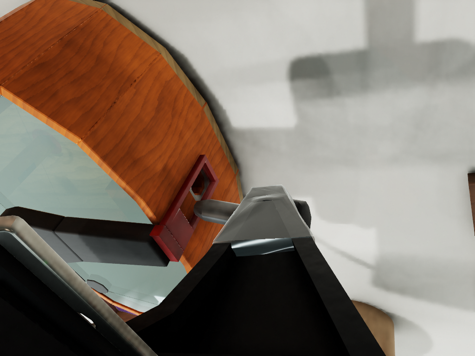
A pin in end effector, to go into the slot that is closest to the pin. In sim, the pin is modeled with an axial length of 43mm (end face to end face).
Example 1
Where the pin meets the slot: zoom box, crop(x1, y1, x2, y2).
crop(130, 120, 280, 270)
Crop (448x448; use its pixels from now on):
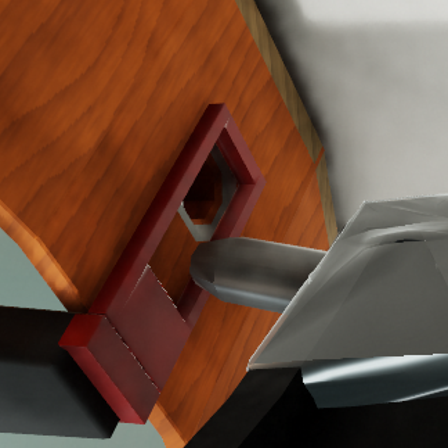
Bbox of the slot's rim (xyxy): [151, 134, 251, 316]
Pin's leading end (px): [200, 262]

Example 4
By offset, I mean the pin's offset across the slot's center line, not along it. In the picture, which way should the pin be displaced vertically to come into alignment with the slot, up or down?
Up

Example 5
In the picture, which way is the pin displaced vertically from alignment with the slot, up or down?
Down
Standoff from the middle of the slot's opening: 4.8 mm
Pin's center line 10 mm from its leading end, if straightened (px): [267, 262]
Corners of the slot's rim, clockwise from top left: [223, 134], [251, 185], [185, 316], [151, 264]
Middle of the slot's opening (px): [205, 222]

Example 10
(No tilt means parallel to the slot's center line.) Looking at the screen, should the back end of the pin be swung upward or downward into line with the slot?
upward

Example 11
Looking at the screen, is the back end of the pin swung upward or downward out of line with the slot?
downward
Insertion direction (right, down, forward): [-0.88, 0.03, 0.47]

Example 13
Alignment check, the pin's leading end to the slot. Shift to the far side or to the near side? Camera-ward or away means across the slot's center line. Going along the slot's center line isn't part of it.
Far side

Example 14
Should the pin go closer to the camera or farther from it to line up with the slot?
Farther
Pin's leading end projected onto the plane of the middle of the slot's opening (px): [170, 262]
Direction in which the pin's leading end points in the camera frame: [-0.87, -0.12, 0.48]

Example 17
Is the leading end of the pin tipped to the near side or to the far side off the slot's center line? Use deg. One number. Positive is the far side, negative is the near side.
0
